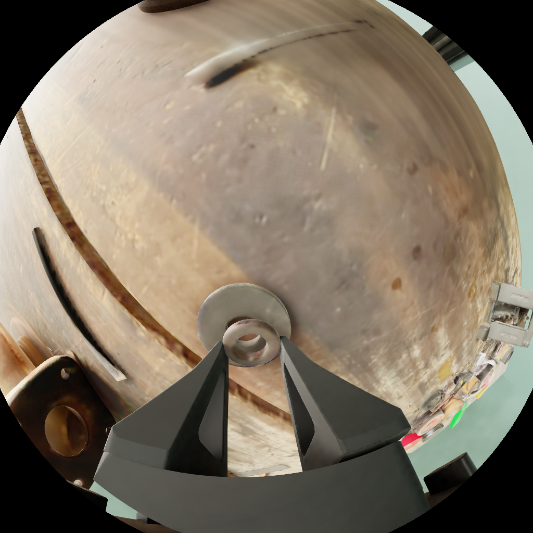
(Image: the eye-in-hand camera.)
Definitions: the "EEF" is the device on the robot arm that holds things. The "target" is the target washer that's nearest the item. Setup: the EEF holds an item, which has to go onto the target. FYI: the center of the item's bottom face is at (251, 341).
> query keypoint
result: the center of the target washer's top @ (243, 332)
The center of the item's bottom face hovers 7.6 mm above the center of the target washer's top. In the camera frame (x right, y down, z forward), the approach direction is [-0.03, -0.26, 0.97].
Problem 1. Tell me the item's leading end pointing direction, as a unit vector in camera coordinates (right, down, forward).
[-0.09, -0.36, 0.93]
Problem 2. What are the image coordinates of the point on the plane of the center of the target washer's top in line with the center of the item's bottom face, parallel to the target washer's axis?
(251, 333)
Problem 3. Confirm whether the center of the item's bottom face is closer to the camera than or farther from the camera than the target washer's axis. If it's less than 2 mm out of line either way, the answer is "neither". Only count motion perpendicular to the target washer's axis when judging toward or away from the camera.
neither
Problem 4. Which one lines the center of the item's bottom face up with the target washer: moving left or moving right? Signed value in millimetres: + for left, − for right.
4.7
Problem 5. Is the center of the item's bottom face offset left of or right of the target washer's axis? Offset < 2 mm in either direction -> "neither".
Right
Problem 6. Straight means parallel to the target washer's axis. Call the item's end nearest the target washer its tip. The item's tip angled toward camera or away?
toward
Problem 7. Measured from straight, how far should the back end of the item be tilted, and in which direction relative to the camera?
6°, toward the camera
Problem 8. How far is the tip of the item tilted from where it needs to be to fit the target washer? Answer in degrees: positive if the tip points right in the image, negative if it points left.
-4°
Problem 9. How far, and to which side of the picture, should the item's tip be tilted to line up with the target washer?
4° to the right
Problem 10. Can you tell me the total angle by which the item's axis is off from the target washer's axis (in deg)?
7 degrees
